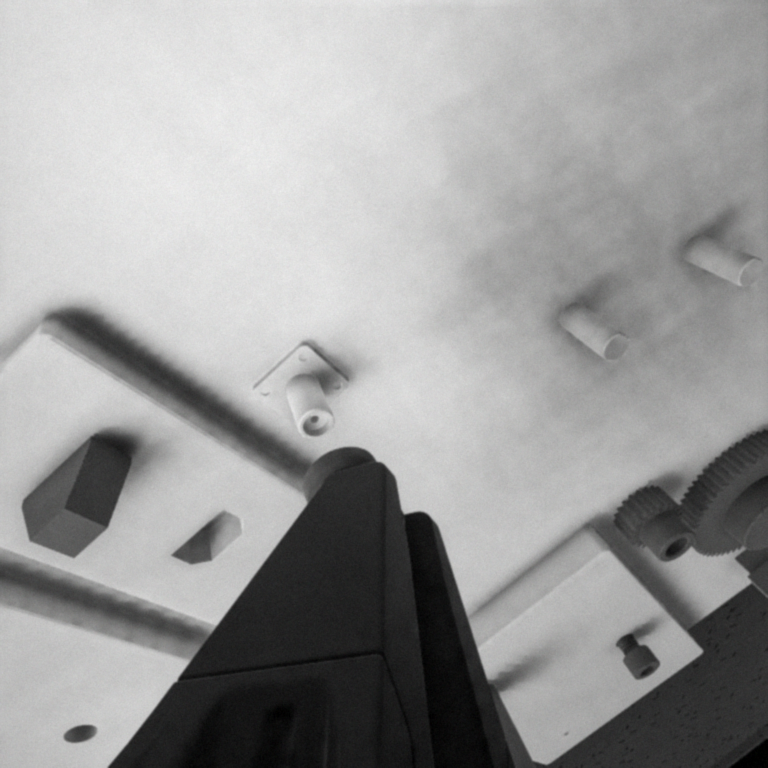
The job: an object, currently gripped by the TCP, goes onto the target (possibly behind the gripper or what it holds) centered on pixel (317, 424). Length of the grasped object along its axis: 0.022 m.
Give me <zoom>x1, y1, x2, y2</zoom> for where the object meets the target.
<zoom>260, 330, 440, 510</zoom>
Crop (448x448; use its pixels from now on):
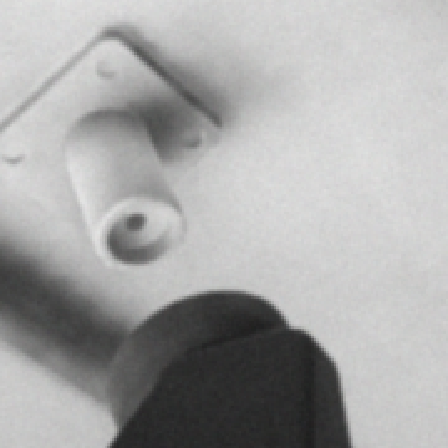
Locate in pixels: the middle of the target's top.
(141, 236)
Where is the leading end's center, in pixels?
(199, 365)
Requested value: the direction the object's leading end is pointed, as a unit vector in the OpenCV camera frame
[-0.38, -0.50, 0.78]
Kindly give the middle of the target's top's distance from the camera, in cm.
12.4 cm
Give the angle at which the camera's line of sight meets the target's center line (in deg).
39.1°
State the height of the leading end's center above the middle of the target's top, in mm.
21.2 mm
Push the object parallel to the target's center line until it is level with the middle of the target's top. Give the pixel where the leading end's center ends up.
(134, 205)
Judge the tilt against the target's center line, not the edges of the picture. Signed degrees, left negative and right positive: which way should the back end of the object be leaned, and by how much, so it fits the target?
-3.3°
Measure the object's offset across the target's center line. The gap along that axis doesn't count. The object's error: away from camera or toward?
Toward the camera.
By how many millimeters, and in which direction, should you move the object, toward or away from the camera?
3.5 mm away from the camera
